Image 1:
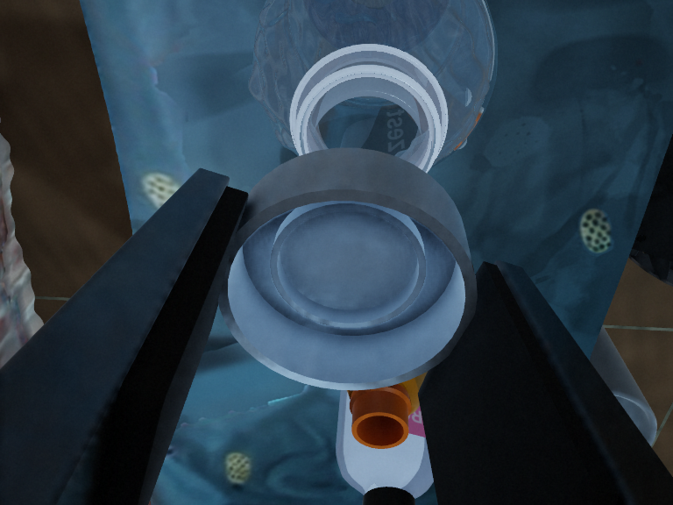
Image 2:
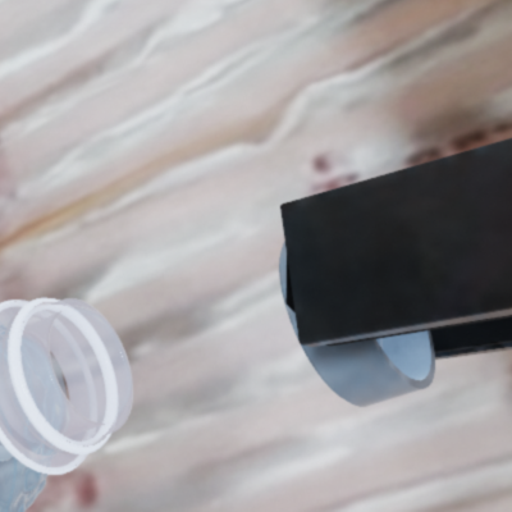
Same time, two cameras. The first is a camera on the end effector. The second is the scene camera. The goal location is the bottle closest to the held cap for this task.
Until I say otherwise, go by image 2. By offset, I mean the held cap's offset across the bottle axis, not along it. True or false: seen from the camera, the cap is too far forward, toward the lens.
False
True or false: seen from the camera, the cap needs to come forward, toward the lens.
True
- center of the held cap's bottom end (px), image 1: [348, 250]
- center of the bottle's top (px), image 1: [366, 150]
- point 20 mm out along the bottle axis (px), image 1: [364, 192]
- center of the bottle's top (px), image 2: [90, 364]
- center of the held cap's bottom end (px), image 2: [327, 318]
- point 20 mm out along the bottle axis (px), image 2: [165, 334]
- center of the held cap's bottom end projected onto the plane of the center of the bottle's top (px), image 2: [108, 398]
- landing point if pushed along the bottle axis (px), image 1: [360, 116]
